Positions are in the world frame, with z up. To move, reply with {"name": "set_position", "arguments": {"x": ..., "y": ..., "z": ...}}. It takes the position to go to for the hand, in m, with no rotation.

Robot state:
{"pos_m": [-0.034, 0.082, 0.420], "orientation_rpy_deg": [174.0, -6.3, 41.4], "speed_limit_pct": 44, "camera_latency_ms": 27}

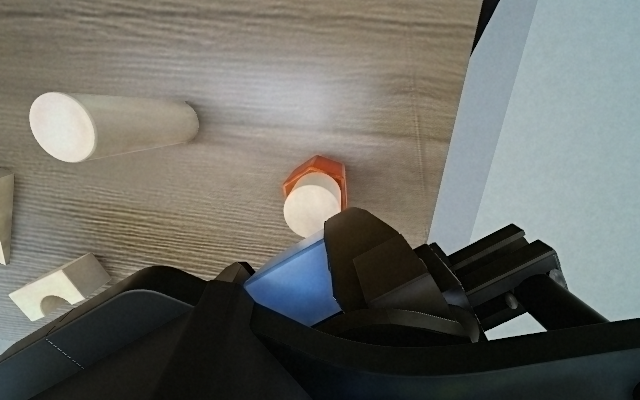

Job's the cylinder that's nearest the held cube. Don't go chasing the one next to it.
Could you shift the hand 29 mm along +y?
{"name": "set_position", "arguments": {"x": -0.034, "y": 0.111, "z": 0.420}}
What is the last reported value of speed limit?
44%
